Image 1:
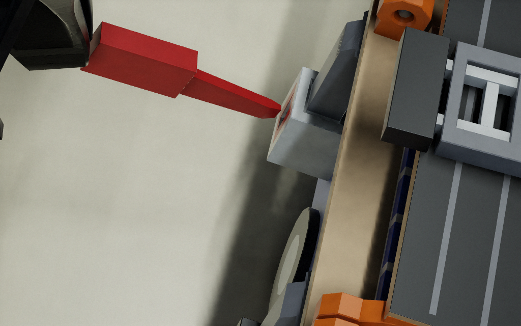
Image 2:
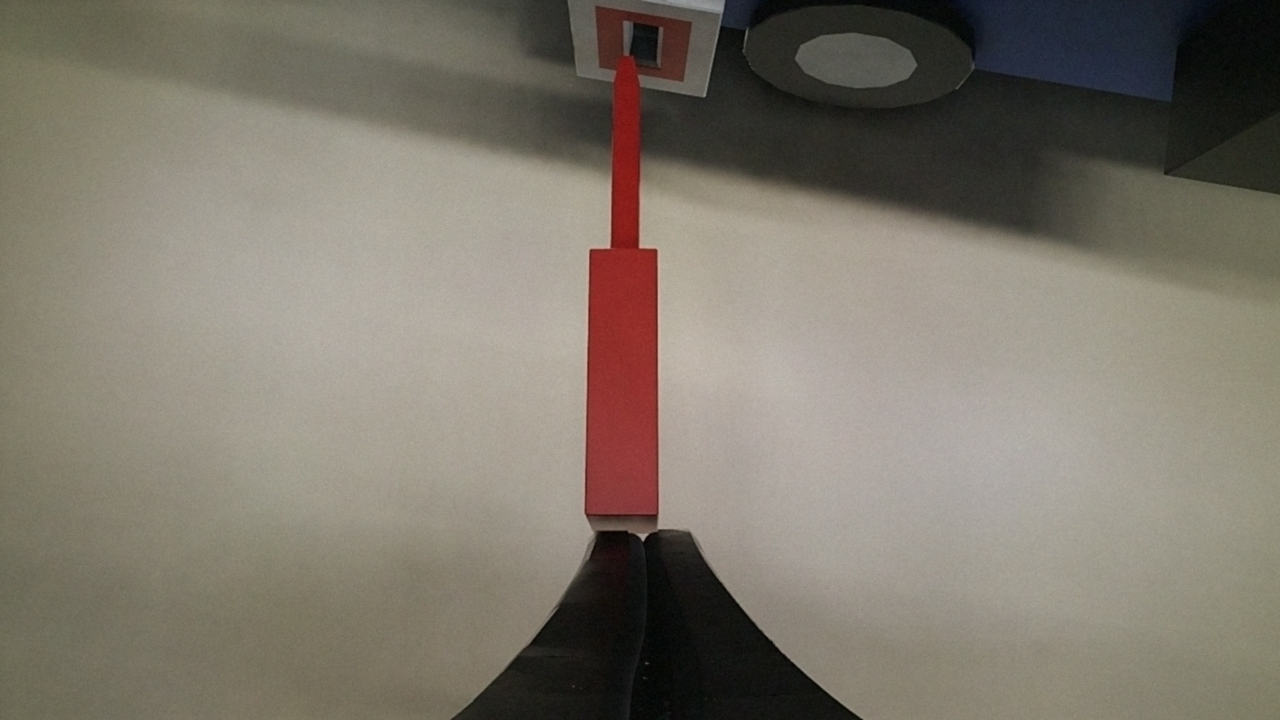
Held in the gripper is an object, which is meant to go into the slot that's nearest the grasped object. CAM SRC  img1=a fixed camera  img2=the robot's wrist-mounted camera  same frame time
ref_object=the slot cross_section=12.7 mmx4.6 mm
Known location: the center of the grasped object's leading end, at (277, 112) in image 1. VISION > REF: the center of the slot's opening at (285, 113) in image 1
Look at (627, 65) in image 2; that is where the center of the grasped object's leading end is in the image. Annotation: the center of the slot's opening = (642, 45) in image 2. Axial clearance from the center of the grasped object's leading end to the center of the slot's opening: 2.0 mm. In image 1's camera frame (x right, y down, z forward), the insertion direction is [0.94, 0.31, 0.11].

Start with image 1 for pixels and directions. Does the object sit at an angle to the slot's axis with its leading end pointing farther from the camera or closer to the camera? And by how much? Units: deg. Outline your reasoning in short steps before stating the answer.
If it were straight, the object would be seen about 84° from end-on
It's seen about 69° from end-on
Its back end leans 84 - 69 = 15° closer to the camera, so its leading end points farther from the camera
Answer: Farther, 15°
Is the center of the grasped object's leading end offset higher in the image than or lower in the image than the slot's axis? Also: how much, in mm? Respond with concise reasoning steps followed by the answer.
Leading end at (277, 112), slot at (285, 113)
Gap along the axis ≈ 2.0 mm
Pushed straight in, it lands at (283, 113)
Its miss has a component of 1.4 px down in the image
Scale that way ≈ 2.89 px/mm
Offset = 1.4 / 2.89 = 0.5 mm
Answer: Lower, 0.5 mm
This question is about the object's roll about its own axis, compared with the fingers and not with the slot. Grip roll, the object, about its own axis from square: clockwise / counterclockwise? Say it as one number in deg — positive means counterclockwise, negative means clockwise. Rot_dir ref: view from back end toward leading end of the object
1
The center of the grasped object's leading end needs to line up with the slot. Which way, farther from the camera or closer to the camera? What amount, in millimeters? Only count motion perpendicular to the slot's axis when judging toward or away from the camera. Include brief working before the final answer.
Image 1: leading end at (277, 112), slot at (285, 113)
Image 2: leading end at (627, 65), slot at (642, 45)
Let g be the gap along the axis, d the offset away from image 1's camera, and s the offset downward in image 1
s ≈ 0.5 mm
In image 1 it looks 2.5 mm out along the axis: 0.99 g + 0.11 d = 2.5
In image 2 it looks -1.7 mm across the axis (right is positive): -0.52 d + 0.85 s = -1.7
Solving: g = 2.1 mm, d = 4.1 mm
Answer: Closer, 4.1 mm
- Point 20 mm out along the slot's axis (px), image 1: (230, 94)
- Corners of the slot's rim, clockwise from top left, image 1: (291, 97), (288, 109), (278, 128), (281, 117)
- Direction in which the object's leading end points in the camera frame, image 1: [0.90, 0.26, 0.35]
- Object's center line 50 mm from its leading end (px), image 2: (625, 372)
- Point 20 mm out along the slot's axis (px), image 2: (619, 170)
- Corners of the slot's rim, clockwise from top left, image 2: (626, 22), (660, 28), (656, 66), (626, 60)
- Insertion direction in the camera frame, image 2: [0.17, -0.98, 0.11]
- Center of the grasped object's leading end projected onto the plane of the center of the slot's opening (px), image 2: (629, 53)
